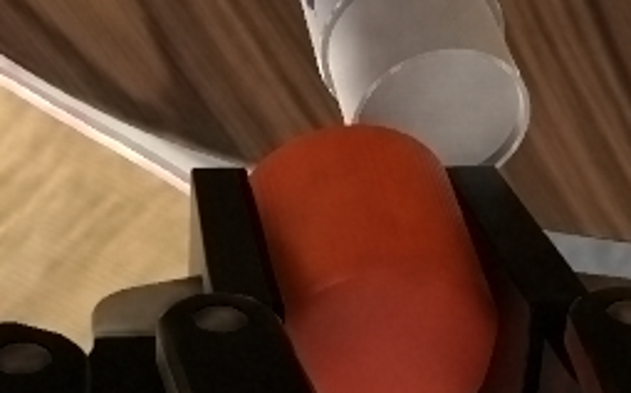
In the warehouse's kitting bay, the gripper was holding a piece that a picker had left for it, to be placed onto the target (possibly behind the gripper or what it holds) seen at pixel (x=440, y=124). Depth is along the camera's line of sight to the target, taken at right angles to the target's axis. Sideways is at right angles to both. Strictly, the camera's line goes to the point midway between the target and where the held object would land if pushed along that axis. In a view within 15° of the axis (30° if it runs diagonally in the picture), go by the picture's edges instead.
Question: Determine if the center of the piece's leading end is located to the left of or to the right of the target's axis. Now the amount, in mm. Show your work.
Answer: Leading end at (341, 212), target at (440, 124)
Gap along the axis ≈ 17.0 mm
Pushed straight on, it lands at (321, 130)
Its miss has a component of 115.4 px left
Scale that way ≈ 7.7 px/mm
Offset = 115.4 / 7.7 = 15.0 mm
So: 15.0 mm left

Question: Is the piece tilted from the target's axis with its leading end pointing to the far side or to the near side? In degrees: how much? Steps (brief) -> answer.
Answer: If it were straight, the piece would be seen about 41° from end-on
It's seen about 41° from end-on
Its back end leans 41 - 41 = 0°
So: 0 deg
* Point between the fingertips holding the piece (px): (338, 237)
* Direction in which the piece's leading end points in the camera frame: [-0.05, -0.63, 0.78]
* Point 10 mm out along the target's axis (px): (457, 170)
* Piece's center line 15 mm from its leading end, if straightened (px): (362, 295)
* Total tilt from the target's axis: 1 deg
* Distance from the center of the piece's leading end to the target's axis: 15.8 mm
